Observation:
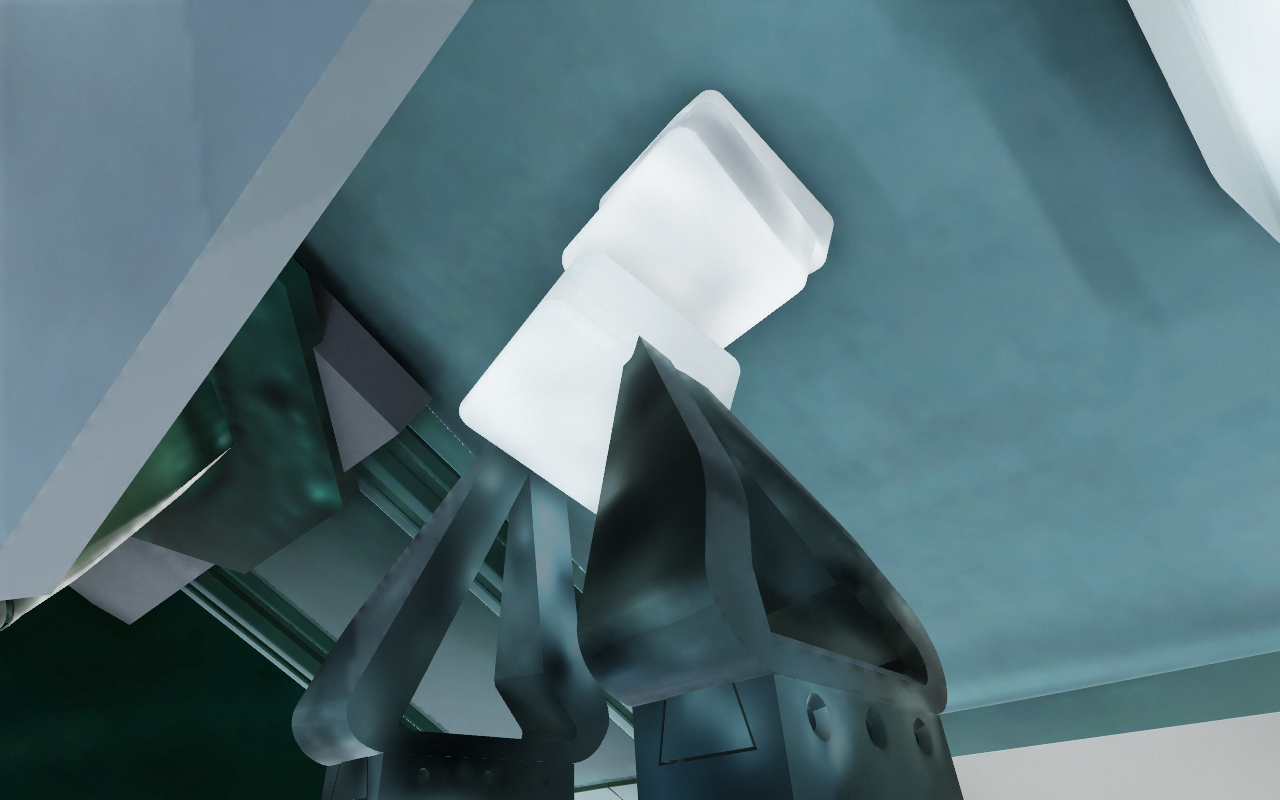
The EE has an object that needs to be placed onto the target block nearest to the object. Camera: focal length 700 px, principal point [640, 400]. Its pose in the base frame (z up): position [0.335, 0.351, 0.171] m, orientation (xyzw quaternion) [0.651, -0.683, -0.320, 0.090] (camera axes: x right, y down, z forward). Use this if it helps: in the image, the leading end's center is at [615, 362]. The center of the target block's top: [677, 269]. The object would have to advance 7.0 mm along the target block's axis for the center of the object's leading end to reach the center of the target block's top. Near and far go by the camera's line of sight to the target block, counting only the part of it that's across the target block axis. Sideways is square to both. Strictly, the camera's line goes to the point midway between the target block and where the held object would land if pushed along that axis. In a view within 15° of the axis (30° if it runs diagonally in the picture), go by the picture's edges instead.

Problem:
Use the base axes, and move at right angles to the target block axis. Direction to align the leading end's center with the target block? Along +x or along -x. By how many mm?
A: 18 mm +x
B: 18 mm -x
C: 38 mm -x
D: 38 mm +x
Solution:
A

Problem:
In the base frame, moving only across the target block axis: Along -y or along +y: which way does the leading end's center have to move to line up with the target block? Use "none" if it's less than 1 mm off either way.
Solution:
-y

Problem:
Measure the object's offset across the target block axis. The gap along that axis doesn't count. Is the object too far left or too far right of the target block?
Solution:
left

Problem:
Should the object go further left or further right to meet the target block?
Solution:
right

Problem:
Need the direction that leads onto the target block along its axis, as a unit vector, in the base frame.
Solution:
[0.00, 0.00, -1.00]

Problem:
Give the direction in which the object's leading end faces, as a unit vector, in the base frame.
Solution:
[0.05, 0.02, -1.00]

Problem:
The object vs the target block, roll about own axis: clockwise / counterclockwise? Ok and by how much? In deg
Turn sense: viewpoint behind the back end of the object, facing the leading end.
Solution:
5.6° counterclockwise

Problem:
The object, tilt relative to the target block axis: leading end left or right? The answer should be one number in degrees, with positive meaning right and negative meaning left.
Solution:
-2.5

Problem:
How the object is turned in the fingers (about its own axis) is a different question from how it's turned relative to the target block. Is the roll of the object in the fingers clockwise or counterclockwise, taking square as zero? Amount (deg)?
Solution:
11.4° counterclockwise

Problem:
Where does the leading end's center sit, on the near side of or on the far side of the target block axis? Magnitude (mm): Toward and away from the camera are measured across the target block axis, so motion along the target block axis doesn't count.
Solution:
23 mm to the far side

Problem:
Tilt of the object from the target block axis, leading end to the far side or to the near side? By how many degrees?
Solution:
1.5° to the near side

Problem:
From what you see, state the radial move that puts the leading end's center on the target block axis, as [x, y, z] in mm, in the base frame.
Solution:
[18.3, -13.9, 0.0]

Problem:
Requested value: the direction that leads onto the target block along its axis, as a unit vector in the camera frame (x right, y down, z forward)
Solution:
[0.29, -0.55, 0.78]

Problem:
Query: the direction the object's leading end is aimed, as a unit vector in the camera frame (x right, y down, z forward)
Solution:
[0.27, -0.59, 0.76]

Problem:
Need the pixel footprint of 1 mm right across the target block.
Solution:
5.0

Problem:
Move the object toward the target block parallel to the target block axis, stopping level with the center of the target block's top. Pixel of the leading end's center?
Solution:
[625, 346]

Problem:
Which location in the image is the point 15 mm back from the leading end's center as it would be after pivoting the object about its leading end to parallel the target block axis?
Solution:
[590, 401]

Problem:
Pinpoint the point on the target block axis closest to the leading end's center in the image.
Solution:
[667, 283]
